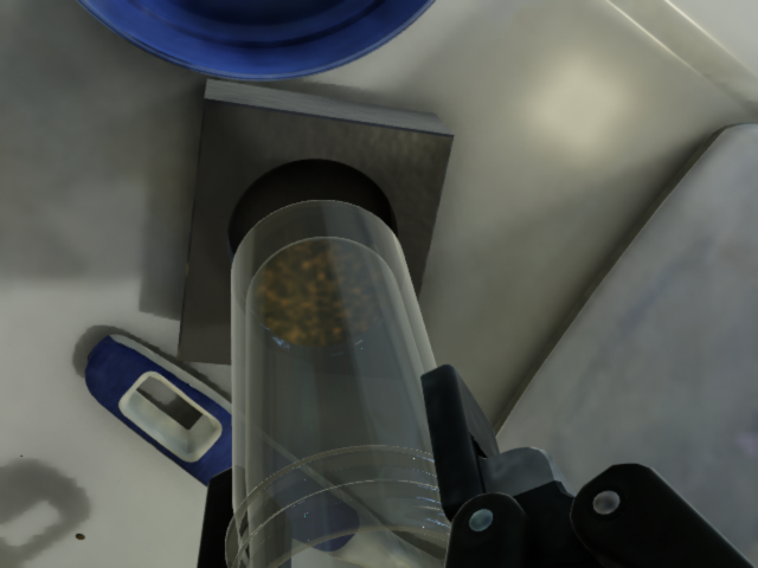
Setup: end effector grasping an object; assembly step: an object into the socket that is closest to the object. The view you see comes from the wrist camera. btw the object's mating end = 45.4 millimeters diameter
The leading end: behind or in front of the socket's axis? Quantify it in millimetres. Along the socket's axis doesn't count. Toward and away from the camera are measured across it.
Behind, 2.5 mm
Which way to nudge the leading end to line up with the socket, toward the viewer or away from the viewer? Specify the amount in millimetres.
Toward, 2.5 mm
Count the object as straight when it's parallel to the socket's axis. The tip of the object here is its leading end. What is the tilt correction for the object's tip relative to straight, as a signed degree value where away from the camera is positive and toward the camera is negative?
+11°
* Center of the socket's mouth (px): (313, 241)
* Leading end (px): (318, 271)
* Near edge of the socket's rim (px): (296, 160)
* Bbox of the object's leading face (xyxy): [231, 196, 402, 338]
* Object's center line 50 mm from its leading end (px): (337, 401)
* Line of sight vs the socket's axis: 22 deg
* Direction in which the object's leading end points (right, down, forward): [-0.14, -0.57, 0.81]
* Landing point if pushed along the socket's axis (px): (314, 250)
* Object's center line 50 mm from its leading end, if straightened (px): (338, 363)
